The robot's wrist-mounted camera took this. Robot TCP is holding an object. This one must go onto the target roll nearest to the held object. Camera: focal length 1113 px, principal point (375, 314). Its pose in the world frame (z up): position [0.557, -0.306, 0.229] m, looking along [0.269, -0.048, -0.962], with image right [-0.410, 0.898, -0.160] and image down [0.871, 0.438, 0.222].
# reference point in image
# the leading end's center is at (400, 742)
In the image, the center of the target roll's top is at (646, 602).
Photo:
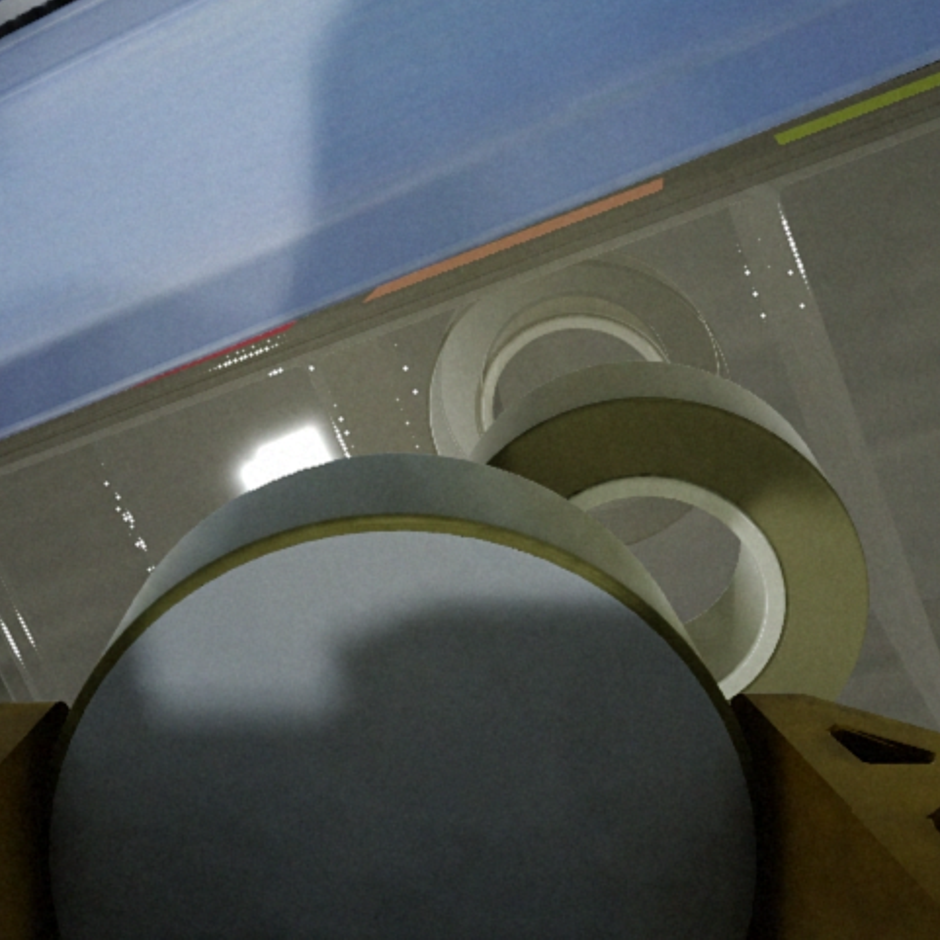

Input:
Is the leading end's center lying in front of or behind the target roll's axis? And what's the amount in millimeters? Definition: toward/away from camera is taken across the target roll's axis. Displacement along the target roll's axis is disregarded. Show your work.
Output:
Leading end at (400, 742), target roll at (646, 602)
Gap along the axis ≈ 46.4 mm
Pushed straight on, it lands at (449, 533)
Its miss has a component of 57.3 px toward the viewer
Scale that way ≈ 7.11 px/mm
Offset = 57.3 / 7.11 = 8.1 mm
So: in front, 8.1 mm

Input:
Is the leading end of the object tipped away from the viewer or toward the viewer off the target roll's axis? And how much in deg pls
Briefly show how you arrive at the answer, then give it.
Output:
Leading end at (400, 742)
10 mm back along its center line: (400, 806)
If it were straight, that would be at (383, 814)
The difference has a component of 8.7 px toward the viewer
At about 10.65 px/mm, that's 8.7 / 10.65 = 0.8 mm
Its back end leans asin(0.8 / 10) = 5° that way, so its leading end points away from the viewer
So: away, 5 degrees

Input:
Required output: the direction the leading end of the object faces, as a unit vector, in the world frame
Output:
[0.13, -0.09, -0.99]

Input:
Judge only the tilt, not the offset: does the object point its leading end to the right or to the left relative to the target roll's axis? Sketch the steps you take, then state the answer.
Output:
Leading end at (400, 742)
10 mm back along its center line: (400, 806)
If it were straight, that would be at (383, 814)
The difference has a component of 16.8 px to the right
At about 12.09 px/mm, that's 16.8 / 12.09 = 1.4 mm
Its back end leans asin(1.4 / 10) = 8° that way, so its leading end points to the left
So: left

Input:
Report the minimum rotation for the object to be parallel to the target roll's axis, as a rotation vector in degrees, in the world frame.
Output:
[5, 8, 0]

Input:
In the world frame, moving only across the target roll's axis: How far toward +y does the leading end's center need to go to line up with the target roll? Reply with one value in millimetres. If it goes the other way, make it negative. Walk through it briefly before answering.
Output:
Move to the right ≈ 25.6 mm, along [-0.43, 0.90, 0.00]
Move away from the viewer ≈ 8.1 mm, along [0.90, 0.43, 0.00]
y: 25.6 × 0.9 + 8.1 × 0.43 = 26.5 mm
So: +26.5

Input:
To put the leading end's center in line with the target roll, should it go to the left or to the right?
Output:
right

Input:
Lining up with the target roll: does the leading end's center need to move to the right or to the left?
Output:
right

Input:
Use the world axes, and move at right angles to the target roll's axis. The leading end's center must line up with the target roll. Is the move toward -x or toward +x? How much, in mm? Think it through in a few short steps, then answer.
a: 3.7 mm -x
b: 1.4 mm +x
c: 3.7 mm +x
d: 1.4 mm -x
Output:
Move to the right ≈ 25.6 mm, along [-0.43, 0.90, 0.00]
Move away from the viewer ≈ 8.1 mm, along [0.90, 0.43, 0.00]
x: 25.6 × -0.43 + 8.1 × 0.9 = -3.7 mm
So: a
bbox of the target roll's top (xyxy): [435, 400, 870, 789]
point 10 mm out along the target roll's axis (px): (652, 641)
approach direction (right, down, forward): [0.16, -0.22, 0.96]
